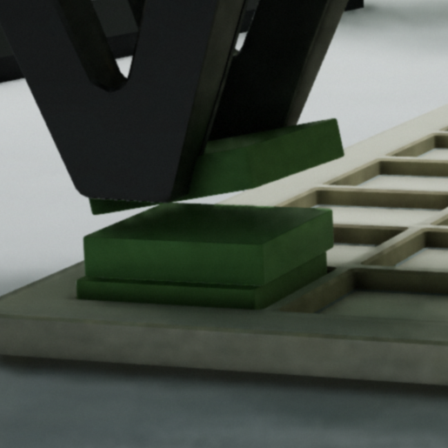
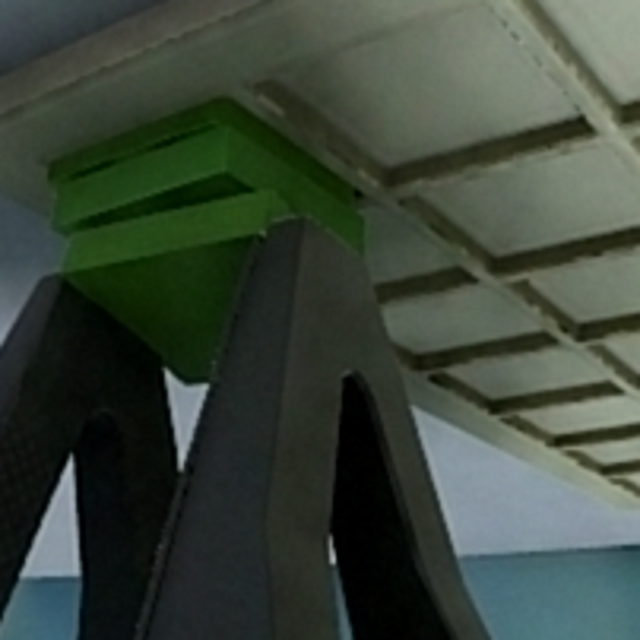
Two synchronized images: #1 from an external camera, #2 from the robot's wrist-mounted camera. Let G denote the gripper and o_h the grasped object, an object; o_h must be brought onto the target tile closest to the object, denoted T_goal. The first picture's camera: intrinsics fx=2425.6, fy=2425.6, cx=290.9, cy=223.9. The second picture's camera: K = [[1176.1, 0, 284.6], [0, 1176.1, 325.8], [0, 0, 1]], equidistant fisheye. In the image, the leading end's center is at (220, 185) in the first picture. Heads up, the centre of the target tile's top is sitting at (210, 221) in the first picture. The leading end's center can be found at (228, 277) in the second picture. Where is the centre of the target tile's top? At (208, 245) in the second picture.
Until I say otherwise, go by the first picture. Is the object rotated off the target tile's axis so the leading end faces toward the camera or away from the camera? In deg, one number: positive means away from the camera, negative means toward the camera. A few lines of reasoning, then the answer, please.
If it were straight, the object would be seen about 80° from end-on
It's seen about 86° from end-on
Its back end leans 86 - 80 = 6° away from the camera, so its leading end points toward the camera
Answer: -6
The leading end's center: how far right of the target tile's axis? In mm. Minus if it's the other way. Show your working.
Leading end at (220, 185), target tile at (210, 221)
Gap along the axis ≈ 4.3 mm
Pushed straight on, it lands at (221, 217)
Its miss has a component of 11.7 px right
Scale that way ≈ 7.61 px/mm
Offset = 11.7 / 7.61 = 1.5 mm
Answer: 1.5
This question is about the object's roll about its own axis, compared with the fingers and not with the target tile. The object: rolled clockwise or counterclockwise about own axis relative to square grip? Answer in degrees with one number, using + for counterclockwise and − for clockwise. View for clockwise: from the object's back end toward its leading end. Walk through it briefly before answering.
Across its leading end, its midline runs from (142, 199) to (301, 172)
Square in the fingers, that would run from (140, 199) to (302, 171)
So it's rolled about 2° clockwise
Answer: -2
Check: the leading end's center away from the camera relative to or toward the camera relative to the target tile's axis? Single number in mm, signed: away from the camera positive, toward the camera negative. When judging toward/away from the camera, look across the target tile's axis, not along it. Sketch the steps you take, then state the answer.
The first picture: leading end at (220, 185), target tile at (210, 221)
The second picture: leading end at (228, 277), target tile at (208, 245)
Let g be the gap along the axis, d the offset away from the first picture's camera, and s the offset to the right in the first picture
s ≈ 1.5 mm
In the first picture it looks 4.7 mm out along the axis: 0.98 g + 0.18 d = 4.7
In the second picture it looks 3.2 mm out along the axis: 0.91 g - 0.38 d + 0.17 s = 3.2
Solving: g = 4.3 mm, d = 2.6 mm
Answer: 2.6
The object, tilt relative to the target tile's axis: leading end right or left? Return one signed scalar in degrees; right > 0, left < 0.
10
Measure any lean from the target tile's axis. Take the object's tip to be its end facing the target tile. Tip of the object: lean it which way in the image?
Left
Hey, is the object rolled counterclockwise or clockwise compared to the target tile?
Clockwise
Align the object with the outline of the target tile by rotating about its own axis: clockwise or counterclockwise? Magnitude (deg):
Counterclockwise, 7°
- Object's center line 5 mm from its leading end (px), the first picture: (212, 148)
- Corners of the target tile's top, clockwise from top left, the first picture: (79, 236), (163, 201), (335, 207), (261, 244)
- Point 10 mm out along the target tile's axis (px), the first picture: (206, 146)
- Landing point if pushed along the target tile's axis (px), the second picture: (230, 240)
